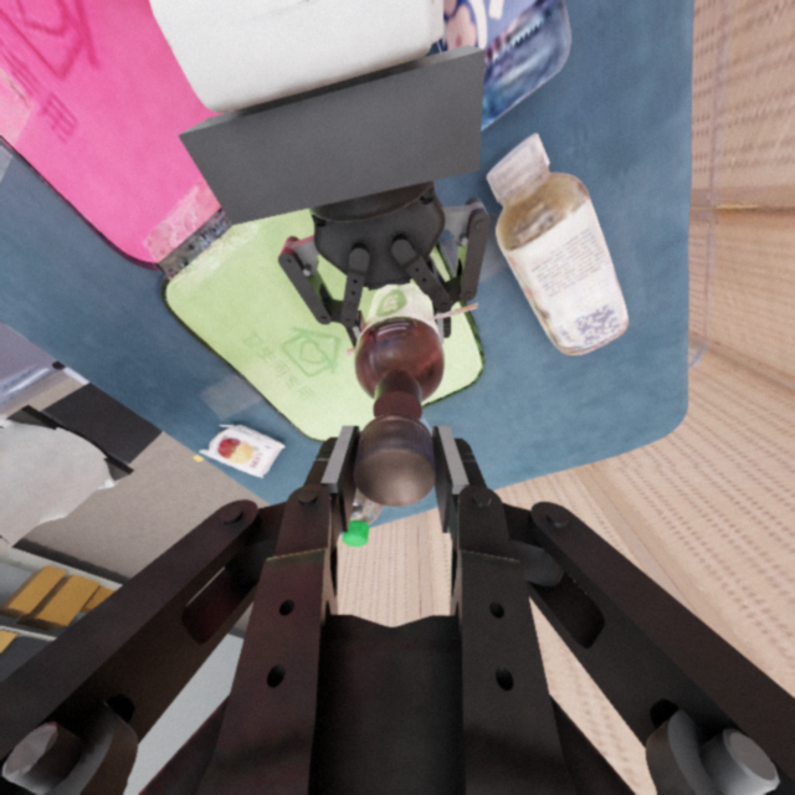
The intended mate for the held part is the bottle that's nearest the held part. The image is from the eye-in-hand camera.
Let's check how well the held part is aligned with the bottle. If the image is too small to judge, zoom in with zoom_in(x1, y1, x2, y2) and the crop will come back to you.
zoom_in(340, 350, 520, 530)
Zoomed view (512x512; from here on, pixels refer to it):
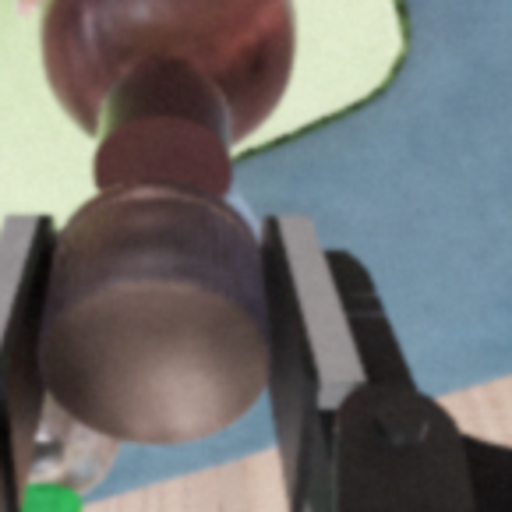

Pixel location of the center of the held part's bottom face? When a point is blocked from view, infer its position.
(157, 262)

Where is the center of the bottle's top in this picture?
(162, 174)

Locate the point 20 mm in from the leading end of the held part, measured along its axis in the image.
(155, 356)

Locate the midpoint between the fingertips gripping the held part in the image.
(157, 289)

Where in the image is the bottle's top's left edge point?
(91, 171)

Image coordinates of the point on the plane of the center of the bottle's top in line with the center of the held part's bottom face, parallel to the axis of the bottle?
(162, 146)

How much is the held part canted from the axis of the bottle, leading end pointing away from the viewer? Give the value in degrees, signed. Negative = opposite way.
6.8

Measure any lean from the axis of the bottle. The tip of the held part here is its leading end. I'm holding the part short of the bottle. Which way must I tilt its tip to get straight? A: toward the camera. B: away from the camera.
A

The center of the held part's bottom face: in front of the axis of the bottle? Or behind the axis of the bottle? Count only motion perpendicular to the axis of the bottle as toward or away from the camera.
In front

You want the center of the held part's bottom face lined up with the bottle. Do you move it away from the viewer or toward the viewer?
Away
